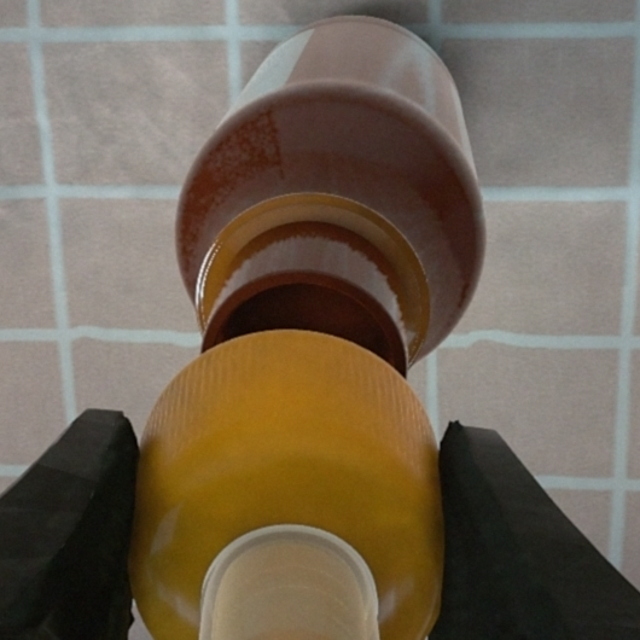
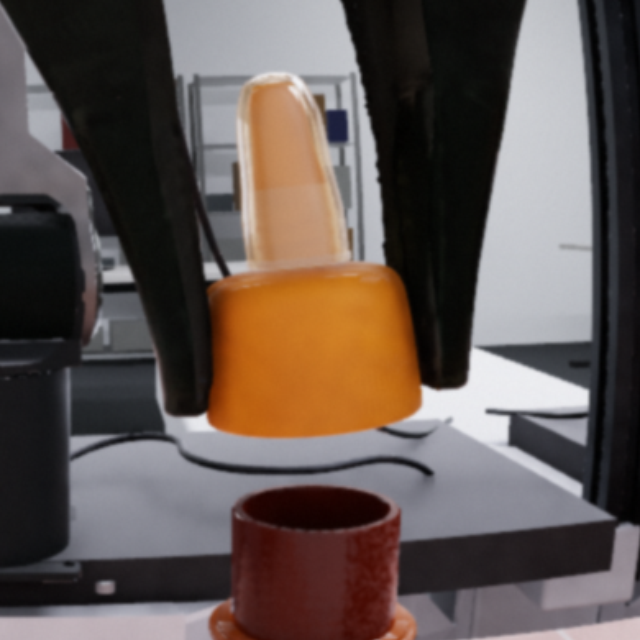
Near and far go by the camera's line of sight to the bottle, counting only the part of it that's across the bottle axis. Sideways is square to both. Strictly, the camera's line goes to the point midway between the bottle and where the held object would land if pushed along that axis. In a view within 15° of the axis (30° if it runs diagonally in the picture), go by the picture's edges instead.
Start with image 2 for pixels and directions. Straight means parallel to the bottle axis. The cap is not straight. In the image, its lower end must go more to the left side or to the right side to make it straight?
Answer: left
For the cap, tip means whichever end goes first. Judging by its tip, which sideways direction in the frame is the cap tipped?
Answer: Right
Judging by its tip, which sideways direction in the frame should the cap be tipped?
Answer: Left
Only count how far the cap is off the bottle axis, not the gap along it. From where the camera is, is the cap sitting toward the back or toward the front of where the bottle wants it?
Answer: back
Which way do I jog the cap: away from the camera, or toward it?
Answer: toward
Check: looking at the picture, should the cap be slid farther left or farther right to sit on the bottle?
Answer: Farther right
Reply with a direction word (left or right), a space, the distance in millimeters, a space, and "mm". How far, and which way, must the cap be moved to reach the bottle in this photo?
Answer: right 1 mm
